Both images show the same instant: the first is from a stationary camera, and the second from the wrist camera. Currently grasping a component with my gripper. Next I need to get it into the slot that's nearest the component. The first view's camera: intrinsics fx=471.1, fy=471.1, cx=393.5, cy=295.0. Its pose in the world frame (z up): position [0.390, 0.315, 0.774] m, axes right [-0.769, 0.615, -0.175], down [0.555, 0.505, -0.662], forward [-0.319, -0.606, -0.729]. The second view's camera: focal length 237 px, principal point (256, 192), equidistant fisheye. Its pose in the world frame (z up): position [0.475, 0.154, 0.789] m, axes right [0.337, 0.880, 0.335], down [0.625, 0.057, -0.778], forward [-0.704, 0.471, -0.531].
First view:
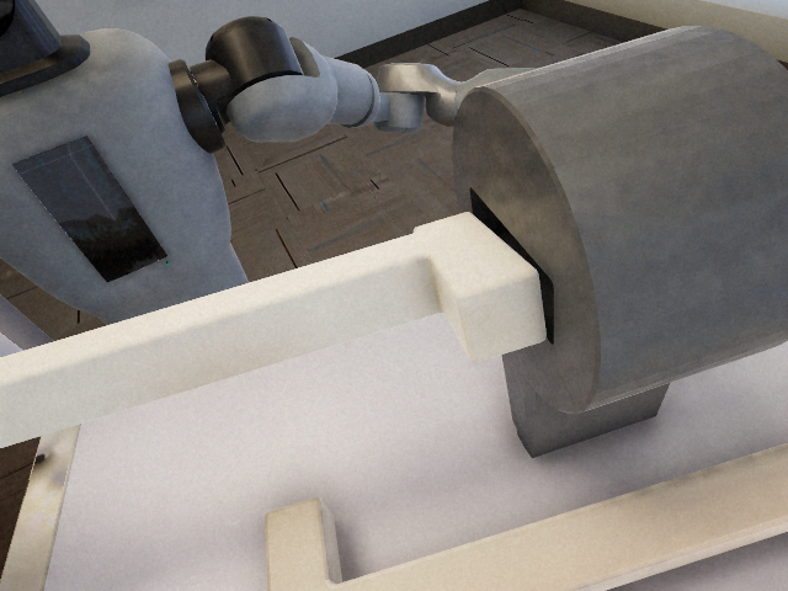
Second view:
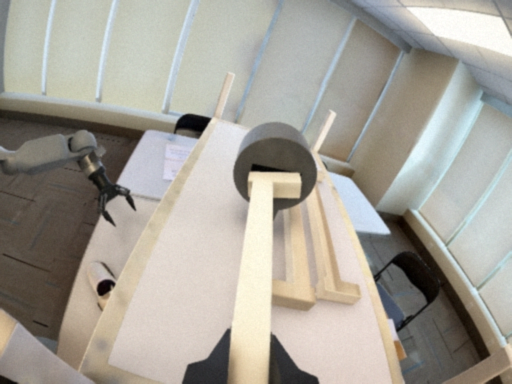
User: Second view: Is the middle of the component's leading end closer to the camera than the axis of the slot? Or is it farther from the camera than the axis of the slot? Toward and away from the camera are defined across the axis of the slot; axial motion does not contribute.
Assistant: Farther
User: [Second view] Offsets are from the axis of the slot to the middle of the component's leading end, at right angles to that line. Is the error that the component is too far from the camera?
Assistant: Yes
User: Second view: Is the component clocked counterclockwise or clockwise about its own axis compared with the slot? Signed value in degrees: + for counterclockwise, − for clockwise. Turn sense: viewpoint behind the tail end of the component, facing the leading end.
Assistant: 12
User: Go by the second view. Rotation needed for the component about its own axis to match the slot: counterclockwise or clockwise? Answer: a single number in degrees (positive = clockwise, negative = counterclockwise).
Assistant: 12
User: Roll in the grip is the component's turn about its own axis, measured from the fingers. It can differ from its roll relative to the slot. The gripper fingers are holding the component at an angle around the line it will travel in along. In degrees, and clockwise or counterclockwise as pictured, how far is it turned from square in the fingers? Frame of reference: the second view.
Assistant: 10 degrees, counterclockwise
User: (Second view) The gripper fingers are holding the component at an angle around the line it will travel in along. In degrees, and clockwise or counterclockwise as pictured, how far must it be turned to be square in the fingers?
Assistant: 10 degrees, clockwise
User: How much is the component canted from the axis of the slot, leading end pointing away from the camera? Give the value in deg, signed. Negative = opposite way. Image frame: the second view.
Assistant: 0
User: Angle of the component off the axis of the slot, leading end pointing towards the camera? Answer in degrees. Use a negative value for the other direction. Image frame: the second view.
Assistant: 0
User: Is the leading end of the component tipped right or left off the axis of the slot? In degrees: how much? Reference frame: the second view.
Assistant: Right, 1°
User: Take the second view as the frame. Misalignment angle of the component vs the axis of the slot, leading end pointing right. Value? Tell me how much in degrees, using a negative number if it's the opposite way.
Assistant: 1
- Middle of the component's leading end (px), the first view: (504, 266)
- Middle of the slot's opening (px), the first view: (506, 257)
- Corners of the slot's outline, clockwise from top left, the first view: (469, 185), (553, 282), (553, 347), (475, 240)
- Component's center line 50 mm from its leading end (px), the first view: (293, 331)
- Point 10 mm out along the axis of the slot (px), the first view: (464, 270)
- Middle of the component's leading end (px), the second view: (274, 179)
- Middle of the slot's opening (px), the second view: (275, 177)
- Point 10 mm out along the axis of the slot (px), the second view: (275, 183)
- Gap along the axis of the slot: 1 mm
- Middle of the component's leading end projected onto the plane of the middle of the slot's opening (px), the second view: (274, 179)
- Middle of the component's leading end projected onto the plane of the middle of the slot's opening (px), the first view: (506, 265)
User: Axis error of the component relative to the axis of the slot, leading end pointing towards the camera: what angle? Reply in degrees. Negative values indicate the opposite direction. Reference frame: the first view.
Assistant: 1
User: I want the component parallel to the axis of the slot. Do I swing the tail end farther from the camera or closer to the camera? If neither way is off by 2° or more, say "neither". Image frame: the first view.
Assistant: neither
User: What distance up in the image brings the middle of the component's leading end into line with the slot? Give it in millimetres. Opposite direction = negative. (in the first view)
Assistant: 2
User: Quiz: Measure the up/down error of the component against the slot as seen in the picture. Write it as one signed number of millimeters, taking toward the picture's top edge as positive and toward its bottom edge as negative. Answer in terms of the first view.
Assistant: -2 mm
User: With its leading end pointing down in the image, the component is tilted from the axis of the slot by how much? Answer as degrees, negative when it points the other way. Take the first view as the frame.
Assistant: 1
